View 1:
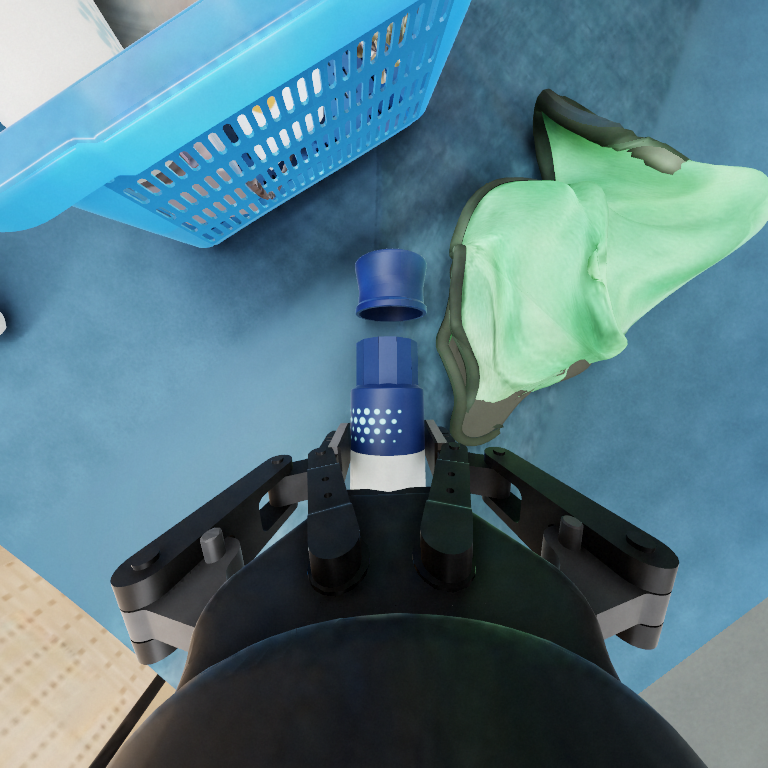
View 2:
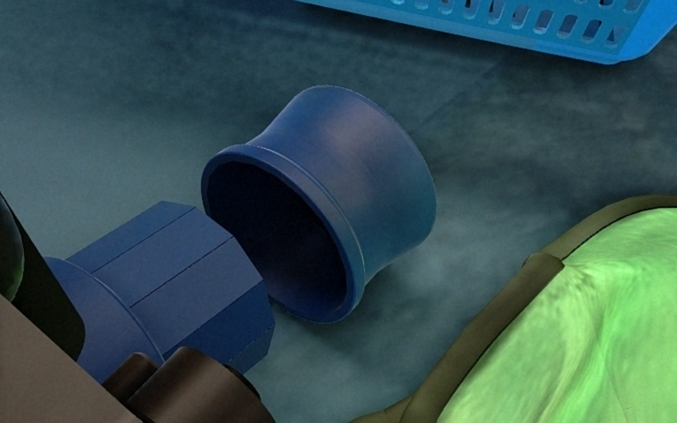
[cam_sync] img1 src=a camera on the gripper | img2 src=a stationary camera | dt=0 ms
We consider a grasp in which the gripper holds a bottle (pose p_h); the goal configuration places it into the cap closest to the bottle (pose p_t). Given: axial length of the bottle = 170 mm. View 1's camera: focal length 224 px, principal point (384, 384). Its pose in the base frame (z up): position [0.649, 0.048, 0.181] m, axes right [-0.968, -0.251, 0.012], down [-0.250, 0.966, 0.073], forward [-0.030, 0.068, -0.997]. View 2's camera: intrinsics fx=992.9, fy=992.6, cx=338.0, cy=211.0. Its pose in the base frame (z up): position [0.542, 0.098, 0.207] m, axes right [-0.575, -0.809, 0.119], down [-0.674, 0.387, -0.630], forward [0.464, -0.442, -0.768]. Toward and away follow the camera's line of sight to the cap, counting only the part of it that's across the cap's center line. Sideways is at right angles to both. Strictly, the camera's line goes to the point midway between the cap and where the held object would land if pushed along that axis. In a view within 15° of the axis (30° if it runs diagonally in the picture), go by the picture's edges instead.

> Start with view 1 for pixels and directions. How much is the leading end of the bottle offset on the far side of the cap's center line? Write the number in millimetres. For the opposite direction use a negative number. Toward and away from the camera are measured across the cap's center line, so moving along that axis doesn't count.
-0.1

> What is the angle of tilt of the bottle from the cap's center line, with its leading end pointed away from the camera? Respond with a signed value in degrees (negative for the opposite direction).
8

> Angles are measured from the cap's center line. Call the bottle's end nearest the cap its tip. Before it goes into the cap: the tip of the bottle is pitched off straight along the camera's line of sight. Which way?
Away from the lens

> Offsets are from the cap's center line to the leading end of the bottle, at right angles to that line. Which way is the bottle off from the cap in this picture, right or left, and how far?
Left, 3.0 mm

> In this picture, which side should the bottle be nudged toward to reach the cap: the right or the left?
It should be nudged toward the right.
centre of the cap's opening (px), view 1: (390, 314)
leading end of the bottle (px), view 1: (386, 344)
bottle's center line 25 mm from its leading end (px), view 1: (386, 380)
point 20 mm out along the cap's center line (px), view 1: (391, 344)
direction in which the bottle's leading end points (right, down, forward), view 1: [-0.01, -1.00, 0.07]
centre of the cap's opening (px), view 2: (274, 241)
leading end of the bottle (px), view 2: (203, 284)
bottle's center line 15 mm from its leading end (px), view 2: (153, 320)
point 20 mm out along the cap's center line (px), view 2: (213, 292)
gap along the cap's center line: 20.0 mm
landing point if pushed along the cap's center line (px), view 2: (264, 233)
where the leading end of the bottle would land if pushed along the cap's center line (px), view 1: (386, 314)

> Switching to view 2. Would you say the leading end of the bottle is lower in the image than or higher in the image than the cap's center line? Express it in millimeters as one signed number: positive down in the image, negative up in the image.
-2.8

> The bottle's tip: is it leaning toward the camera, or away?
away
